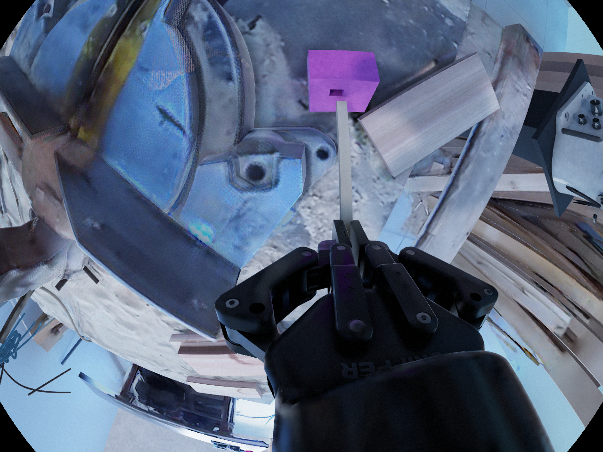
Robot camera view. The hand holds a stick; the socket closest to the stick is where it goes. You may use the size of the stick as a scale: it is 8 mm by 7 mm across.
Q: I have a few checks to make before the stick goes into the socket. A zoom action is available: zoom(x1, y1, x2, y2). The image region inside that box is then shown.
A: zoom(300, 40, 400, 140)
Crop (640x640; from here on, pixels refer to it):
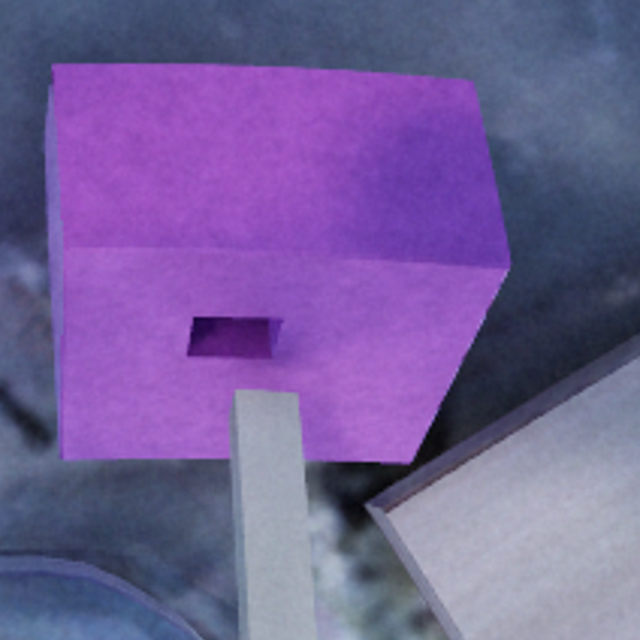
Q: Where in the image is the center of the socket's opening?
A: (233, 338)
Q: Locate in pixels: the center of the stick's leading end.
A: (262, 406)
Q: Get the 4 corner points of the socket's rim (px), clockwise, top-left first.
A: (193, 316), (283, 318), (272, 358), (186, 357)
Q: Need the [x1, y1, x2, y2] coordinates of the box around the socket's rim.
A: [186, 316, 283, 358]
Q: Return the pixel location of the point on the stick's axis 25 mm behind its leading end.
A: (273, 570)
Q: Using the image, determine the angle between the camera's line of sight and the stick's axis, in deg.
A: 55 degrees
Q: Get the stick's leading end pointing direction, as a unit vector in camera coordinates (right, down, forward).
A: [0.01, -0.99, 0.11]
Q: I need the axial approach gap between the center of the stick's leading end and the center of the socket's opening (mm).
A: 7 mm
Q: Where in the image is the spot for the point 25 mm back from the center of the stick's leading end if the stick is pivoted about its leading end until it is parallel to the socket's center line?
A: (278, 579)
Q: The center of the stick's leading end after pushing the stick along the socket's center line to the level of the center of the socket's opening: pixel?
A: (257, 361)
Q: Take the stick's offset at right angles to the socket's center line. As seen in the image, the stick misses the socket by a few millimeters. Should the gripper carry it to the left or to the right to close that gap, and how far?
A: To the left, 3 mm
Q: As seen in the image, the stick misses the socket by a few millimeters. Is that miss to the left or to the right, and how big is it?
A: To the right, 3 mm
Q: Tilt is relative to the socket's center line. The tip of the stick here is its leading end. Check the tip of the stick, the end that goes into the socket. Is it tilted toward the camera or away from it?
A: Away from it
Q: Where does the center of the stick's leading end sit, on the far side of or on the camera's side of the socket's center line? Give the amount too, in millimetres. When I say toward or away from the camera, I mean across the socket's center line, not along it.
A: far side, 6 mm
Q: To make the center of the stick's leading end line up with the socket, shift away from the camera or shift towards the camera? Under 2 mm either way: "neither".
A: towards
